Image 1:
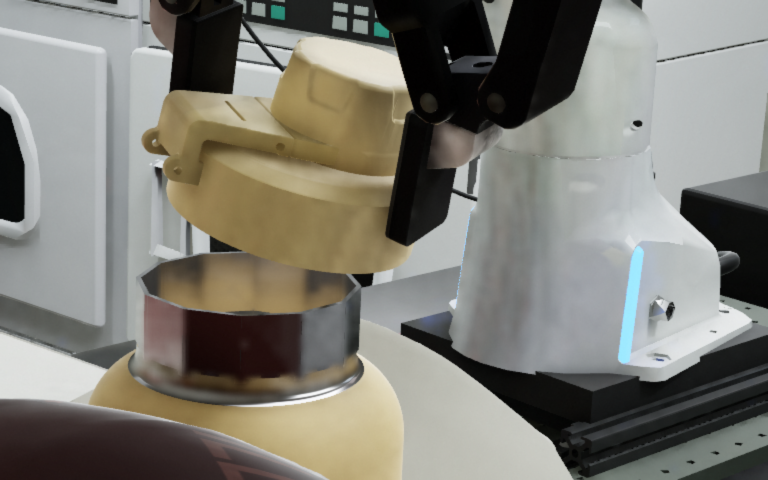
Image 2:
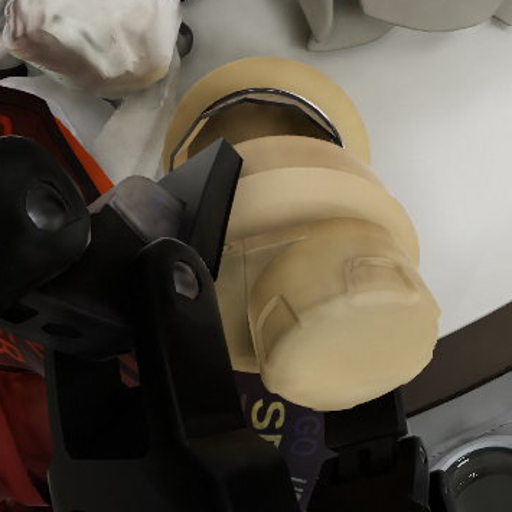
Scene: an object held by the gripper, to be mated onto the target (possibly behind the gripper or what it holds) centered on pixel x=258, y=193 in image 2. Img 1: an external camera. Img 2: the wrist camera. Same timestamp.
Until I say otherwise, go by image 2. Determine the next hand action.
Tilt the object's tail end 11 degrees left and 9 degrees to the near side, pivoting on its leading end. Move the object 9.1 mm left and 8.3 mm to the near side. Then guide it straight on.
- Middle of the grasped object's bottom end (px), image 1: (289, 218)
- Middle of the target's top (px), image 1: (249, 281)
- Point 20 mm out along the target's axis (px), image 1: (251, 212)
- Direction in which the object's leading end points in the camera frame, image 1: [-0.27, 0.90, 0.35]
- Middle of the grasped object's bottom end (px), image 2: (279, 247)
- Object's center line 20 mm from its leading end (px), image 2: (290, 293)
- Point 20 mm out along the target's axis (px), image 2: (252, 215)
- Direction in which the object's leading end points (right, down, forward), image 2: [-0.14, -0.41, 0.90]
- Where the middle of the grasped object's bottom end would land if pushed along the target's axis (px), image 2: (281, 220)
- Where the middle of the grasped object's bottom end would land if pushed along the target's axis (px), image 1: (287, 289)
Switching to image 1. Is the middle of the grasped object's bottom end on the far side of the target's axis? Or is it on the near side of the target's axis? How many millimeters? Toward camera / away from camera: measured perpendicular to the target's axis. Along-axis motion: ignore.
6.2 mm to the near side
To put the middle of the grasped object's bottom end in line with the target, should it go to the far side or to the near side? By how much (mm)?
6.2 mm to the far side
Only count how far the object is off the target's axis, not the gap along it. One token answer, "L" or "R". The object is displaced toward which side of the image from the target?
R
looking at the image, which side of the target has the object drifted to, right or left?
right
